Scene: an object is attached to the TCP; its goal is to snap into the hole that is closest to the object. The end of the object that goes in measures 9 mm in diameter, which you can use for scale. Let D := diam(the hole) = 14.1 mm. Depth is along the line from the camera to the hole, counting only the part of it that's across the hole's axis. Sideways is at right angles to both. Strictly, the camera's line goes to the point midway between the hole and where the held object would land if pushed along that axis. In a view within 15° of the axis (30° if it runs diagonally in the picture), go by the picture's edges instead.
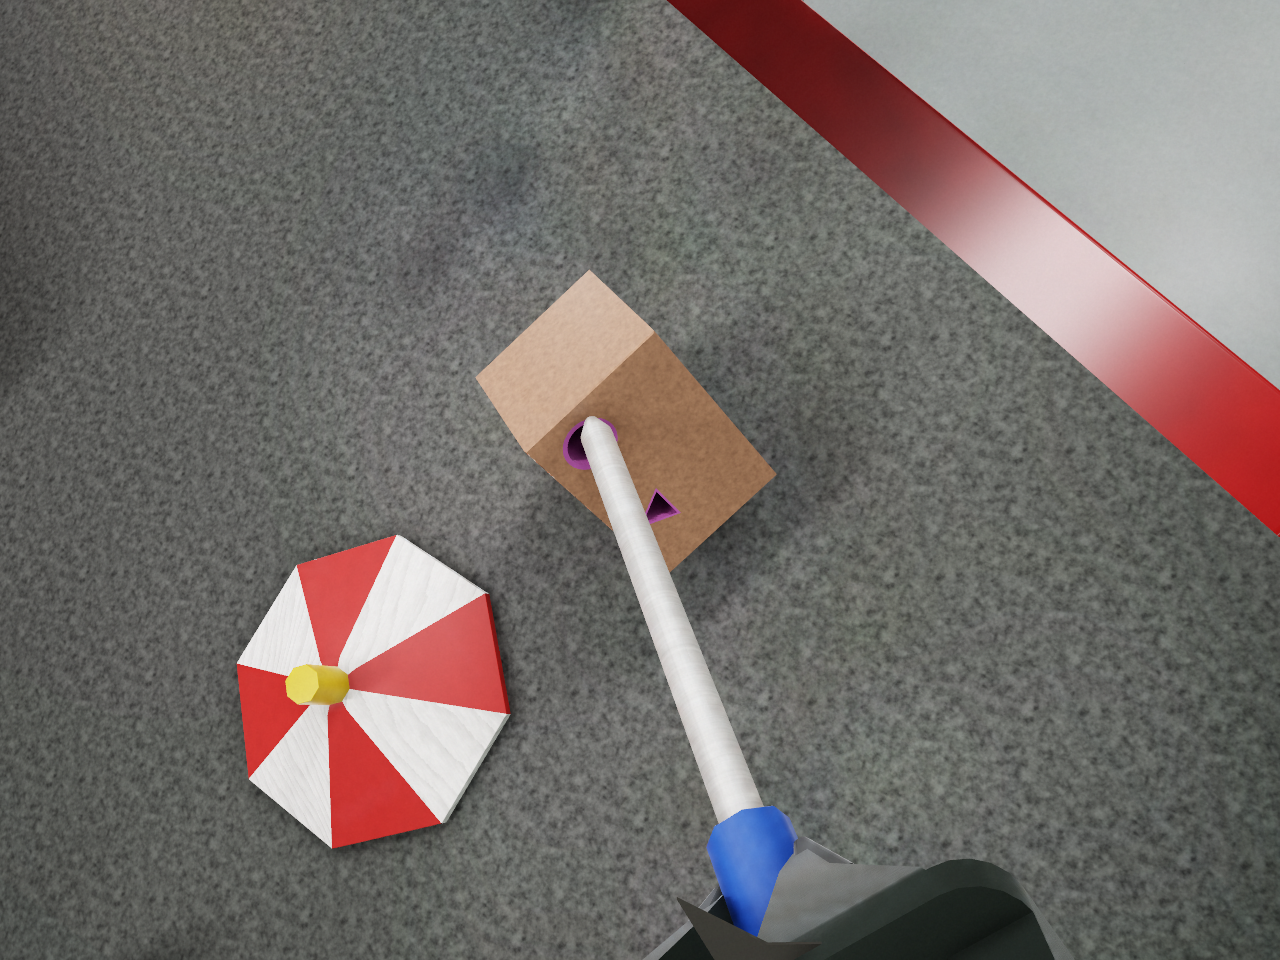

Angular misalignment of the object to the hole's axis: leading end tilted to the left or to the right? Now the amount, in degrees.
11° right

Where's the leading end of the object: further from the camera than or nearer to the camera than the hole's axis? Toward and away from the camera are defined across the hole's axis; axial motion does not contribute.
nearer

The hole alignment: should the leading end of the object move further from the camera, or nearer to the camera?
further

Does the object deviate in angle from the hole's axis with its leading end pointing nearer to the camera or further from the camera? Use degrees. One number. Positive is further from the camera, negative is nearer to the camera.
-1

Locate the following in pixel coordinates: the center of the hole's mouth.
[590, 444]

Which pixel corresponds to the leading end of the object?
[591, 421]

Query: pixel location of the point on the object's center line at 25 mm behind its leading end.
[611, 475]

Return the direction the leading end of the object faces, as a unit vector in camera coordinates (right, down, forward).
[-0.25, -0.61, 0.75]

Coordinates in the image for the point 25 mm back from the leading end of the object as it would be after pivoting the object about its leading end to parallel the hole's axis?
[626, 465]

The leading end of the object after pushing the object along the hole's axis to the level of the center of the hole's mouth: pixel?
[588, 418]
